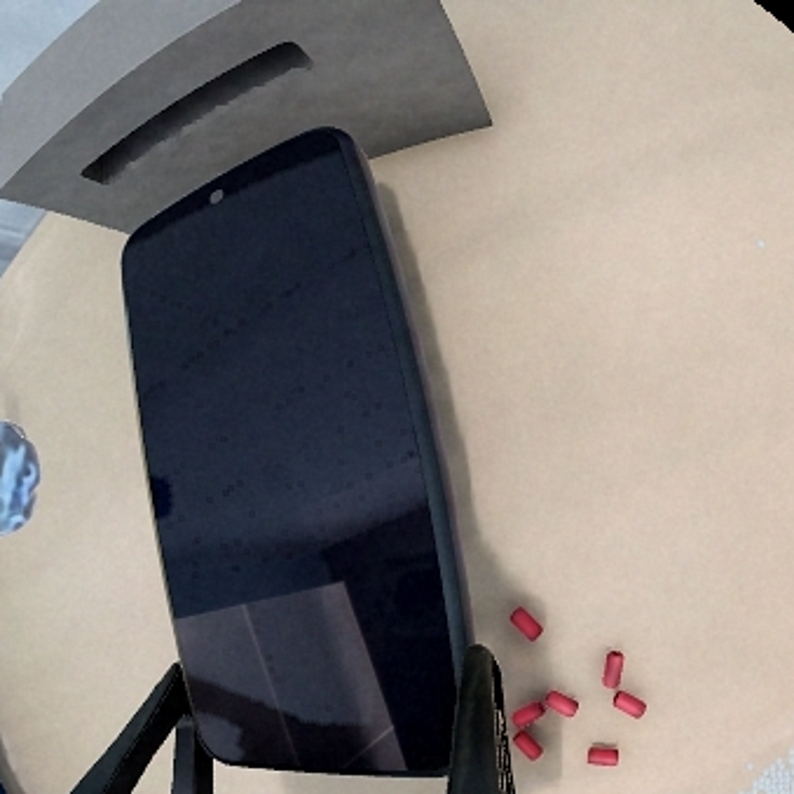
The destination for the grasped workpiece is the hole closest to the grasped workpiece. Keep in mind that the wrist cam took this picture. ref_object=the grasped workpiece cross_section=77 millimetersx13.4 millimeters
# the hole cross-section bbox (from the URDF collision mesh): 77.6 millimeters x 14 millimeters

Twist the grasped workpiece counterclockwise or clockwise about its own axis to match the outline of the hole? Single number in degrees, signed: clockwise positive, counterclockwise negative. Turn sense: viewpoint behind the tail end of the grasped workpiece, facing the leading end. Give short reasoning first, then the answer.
Across its leading end, its midline runs from (141, 237) to (335, 132)
Matched to the hole, that would run from (143, 238) to (333, 130)
So it's rolled about 2° clockwise
=> -2
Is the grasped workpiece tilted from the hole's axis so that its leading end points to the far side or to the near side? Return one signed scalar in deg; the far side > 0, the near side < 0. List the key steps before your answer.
Leading end at (227, 184)
50 mm back along its center line: (253, 330)
If it were straight, that would be at (250, 337)
The difference has a component of 6.0 px to the near side
At about 1.25 px/mm, that's 6.0 / 1.25 = 4.8 mm
Its tail end leans asin(4.8 / 50) = 6° that way, so its leading end points to the far side
=> 6
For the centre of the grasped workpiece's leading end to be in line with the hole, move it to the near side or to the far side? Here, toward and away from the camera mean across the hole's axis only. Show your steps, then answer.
Leading end at (227, 184), hole at (184, 116)
Gap along the axis ≈ 22.3 mm
Pushed straight in, it lands at (219, 131)
Its miss has a component of 19.5 px to the far side
Scale that way ≈ 2.06 px/mm
Offset = 19.5 / 2.06 = 9.5 mm
=> Near side
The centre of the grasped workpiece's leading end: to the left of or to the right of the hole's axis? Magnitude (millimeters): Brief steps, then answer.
Leading end at (227, 184), hole at (184, 116)
Gap along the axis ≈ 22.3 mm
Pushed straight in, it lands at (219, 131)
Its miss has a component of 33.3 px right
Scale that way ≈ 3.52 px/mm
Offset = 33.3 / 3.52 = 9.5 mm
=> Right, 9.5 mm
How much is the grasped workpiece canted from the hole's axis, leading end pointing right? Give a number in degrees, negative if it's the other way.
-1
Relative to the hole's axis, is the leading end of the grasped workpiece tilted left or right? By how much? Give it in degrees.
Left, 1 deg
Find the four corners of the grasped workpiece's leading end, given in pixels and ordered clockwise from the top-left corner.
(126, 231), (324, 119), (345, 144), (154, 243)
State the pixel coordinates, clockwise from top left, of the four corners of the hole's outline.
(76, 174), (291, 38), (318, 66), (109, 186)
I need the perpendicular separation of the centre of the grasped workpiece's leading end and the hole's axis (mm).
13.4 mm
